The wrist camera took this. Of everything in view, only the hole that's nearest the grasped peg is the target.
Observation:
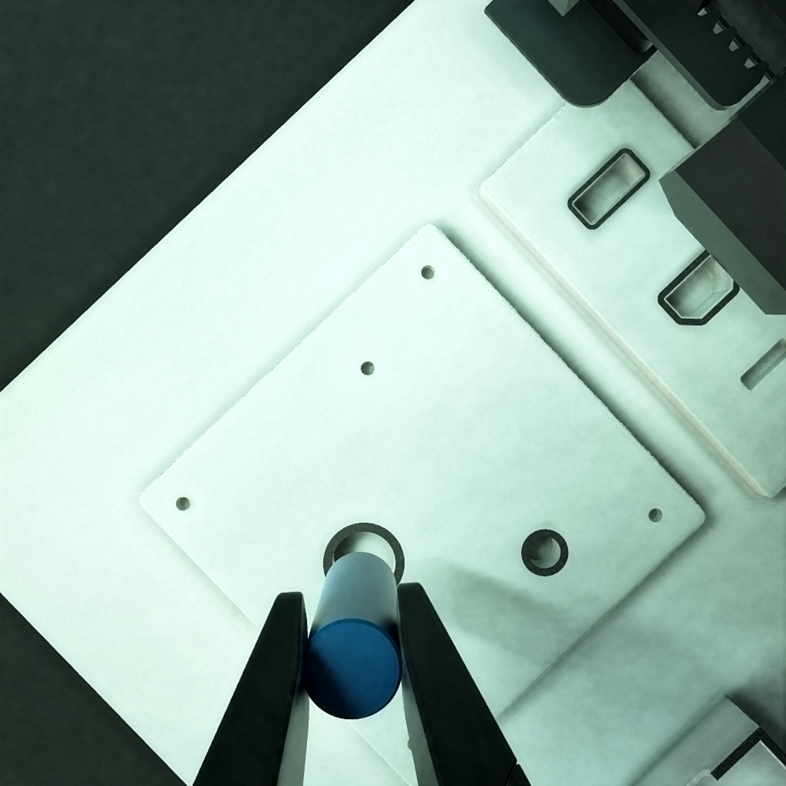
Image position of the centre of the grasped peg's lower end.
[360, 587]
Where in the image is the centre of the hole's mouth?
[363, 563]
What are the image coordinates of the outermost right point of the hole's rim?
[395, 563]
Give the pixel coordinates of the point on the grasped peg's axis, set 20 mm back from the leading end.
[357, 614]
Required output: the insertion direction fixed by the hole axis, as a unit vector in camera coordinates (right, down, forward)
[-0.02, -0.02, 1.00]
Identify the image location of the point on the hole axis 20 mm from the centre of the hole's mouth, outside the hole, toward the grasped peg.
[361, 582]
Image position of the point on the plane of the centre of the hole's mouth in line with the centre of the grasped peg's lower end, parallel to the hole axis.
[364, 548]
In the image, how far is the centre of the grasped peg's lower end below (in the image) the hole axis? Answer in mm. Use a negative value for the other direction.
-4.1
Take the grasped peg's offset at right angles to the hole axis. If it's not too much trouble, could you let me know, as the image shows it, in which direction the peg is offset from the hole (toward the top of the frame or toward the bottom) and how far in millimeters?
Toward the top of the frame, 4.1 mm
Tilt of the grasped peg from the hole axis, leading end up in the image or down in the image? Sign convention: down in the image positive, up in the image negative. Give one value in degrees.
1
